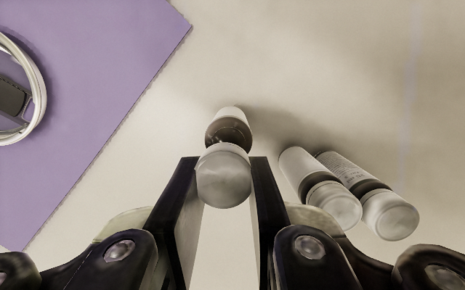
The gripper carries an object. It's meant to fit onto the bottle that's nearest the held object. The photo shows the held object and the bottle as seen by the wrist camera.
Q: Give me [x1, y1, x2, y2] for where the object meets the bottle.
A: [170, 120, 280, 230]
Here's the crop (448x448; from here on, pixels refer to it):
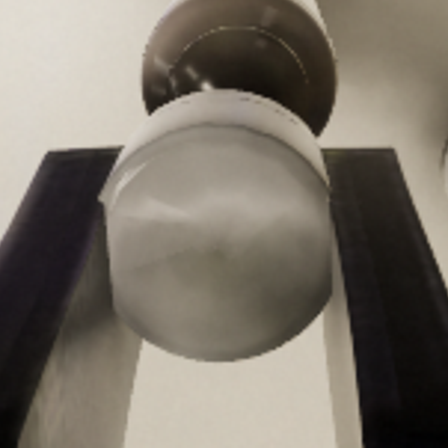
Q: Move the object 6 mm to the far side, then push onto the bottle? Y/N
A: No. That move goes the wrong way. Swing the object's tail end 3 degrees to the far side, pivoting on its leading end. Shift the object 6 mm to the near side. Then guide it straight on.
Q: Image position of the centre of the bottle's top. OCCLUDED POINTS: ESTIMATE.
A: (237, 105)
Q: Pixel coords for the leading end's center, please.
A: (223, 196)
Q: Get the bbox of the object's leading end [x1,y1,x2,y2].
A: [114, 89, 332, 297]
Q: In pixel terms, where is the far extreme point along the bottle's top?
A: (229, 174)
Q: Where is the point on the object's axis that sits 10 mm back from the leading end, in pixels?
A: (218, 234)
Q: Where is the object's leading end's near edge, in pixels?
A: (235, 89)
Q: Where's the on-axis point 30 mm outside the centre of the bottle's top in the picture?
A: (225, 217)
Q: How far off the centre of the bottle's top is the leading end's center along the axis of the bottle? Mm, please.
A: 12 mm
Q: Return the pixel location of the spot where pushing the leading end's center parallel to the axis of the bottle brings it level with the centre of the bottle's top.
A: (228, 153)
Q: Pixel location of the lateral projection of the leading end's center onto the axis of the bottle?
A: (233, 141)
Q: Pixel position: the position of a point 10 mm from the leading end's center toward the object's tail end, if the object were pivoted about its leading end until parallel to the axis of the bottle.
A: (218, 240)
